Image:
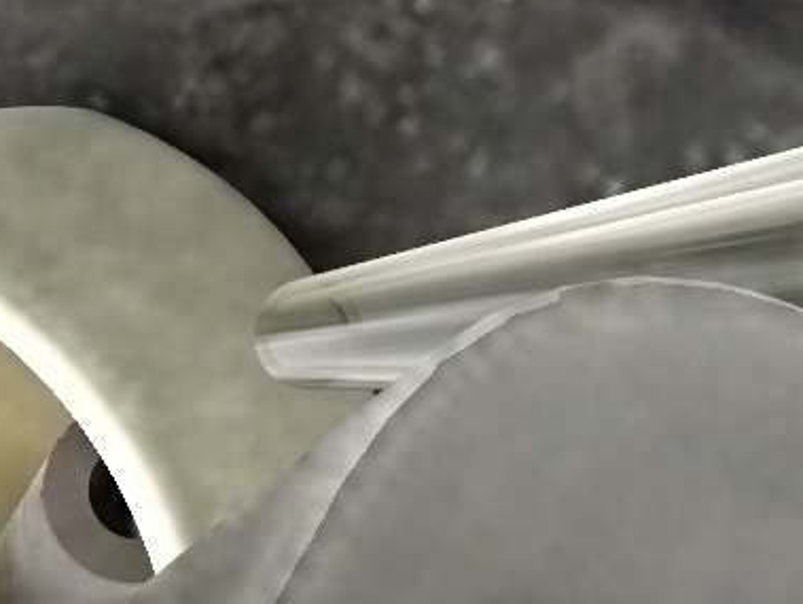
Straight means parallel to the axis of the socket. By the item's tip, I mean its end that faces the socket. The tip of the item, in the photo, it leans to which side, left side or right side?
right

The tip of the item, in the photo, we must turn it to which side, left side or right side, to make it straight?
left

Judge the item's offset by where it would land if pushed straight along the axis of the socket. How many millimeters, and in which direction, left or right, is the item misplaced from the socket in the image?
4.0 mm, right

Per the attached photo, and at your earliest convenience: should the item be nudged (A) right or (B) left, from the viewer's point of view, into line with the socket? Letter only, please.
B

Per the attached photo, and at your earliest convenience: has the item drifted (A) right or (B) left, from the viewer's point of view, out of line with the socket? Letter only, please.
A

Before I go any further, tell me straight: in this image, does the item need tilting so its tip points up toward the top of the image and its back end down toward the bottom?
No

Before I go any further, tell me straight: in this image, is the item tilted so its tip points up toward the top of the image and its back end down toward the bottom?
Yes

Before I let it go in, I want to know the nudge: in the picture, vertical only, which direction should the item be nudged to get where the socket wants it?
Up

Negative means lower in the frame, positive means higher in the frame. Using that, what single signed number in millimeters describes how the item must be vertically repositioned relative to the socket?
+1.7 mm

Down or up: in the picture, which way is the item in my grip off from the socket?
down
